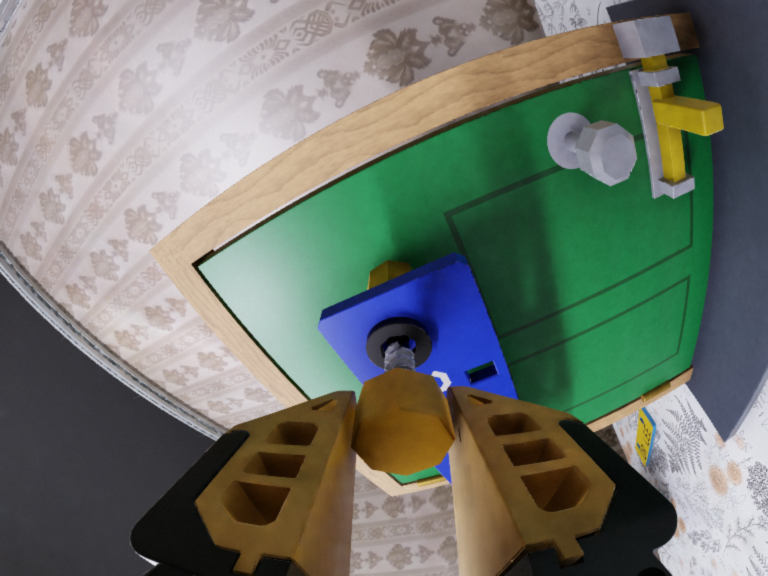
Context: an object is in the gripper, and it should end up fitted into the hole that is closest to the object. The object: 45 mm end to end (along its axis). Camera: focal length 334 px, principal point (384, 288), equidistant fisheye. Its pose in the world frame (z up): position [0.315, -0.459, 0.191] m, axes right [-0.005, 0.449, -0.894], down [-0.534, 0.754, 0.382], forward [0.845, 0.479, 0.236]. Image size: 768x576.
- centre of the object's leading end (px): (399, 352)
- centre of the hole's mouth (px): (399, 349)
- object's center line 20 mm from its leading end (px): (400, 386)
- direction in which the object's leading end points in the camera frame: [0.02, -0.34, 0.94]
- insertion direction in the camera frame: [0.00, -0.53, 0.85]
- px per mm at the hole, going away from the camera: 2.0
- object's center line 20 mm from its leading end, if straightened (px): (401, 395)
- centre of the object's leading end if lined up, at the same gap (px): (399, 353)
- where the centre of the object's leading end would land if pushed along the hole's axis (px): (398, 348)

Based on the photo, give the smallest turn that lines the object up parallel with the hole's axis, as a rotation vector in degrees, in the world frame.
[0, 4, -11]

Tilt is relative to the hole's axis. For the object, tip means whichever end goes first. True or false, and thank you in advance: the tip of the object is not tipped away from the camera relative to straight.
False

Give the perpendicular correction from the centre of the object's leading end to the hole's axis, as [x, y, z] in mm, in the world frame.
[0.0, 0.3, 0.0]

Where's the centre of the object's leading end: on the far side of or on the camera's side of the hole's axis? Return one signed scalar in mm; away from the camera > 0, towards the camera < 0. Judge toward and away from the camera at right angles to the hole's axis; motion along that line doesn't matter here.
0
